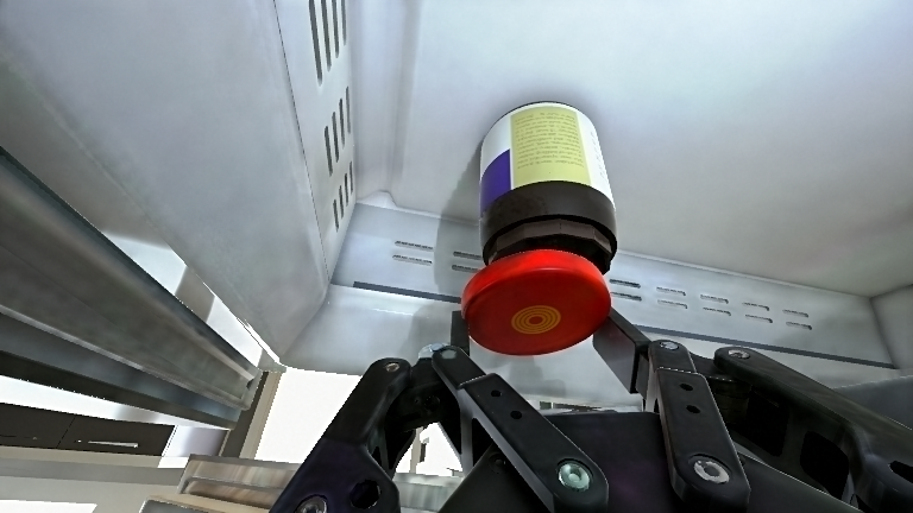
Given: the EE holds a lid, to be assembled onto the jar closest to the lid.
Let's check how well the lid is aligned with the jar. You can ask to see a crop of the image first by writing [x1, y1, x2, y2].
[380, 170, 650, 440]
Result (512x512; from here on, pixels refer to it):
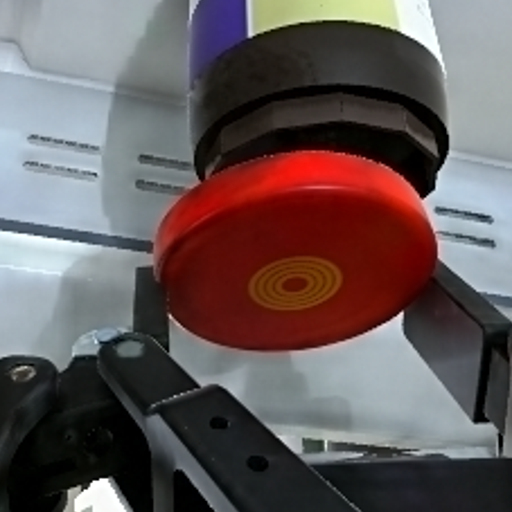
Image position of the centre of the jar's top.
(318, 187)
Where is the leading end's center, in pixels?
(286, 246)
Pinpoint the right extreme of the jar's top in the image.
(439, 180)
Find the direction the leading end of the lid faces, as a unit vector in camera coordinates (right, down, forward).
[-0.02, -0.70, 0.72]
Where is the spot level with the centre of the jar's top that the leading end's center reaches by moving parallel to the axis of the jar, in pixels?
(282, 184)
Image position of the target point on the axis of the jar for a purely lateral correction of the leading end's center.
(324, 249)
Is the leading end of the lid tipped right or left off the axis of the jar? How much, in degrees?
left, 7.8 deg
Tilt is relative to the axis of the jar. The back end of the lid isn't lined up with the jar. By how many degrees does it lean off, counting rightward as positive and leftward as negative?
+7.8°
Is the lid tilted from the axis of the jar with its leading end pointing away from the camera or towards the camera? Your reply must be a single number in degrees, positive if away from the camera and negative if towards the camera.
+12.0
